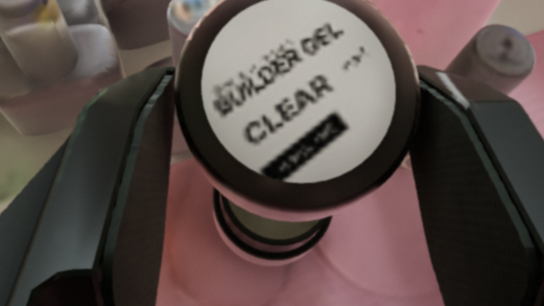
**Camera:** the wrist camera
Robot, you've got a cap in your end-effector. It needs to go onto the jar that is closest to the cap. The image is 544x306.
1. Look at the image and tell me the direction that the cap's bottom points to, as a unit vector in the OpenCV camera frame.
[-0.03, 0.35, 0.94]
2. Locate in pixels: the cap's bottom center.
[291, 110]
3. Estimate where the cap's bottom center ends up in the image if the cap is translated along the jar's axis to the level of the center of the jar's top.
[258, 201]
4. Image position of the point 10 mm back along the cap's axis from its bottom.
[296, 94]
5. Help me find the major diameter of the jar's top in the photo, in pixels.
117
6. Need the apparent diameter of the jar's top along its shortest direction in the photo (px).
112
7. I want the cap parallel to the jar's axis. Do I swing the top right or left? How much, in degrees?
3° right
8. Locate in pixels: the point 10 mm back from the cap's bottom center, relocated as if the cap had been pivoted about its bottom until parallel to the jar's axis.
[300, 87]
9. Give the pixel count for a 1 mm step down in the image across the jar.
3.5
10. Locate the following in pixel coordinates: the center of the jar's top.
[277, 185]
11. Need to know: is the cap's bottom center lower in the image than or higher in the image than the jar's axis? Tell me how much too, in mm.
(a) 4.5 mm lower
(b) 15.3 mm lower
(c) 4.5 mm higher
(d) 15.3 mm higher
a
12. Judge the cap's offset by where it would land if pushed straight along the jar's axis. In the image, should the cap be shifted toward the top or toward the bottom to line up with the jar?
Toward the top
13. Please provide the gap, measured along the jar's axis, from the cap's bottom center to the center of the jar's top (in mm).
71.5
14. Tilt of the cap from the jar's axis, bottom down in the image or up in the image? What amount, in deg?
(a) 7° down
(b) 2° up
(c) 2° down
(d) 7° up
d
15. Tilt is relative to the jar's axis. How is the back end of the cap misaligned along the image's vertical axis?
Tilted down
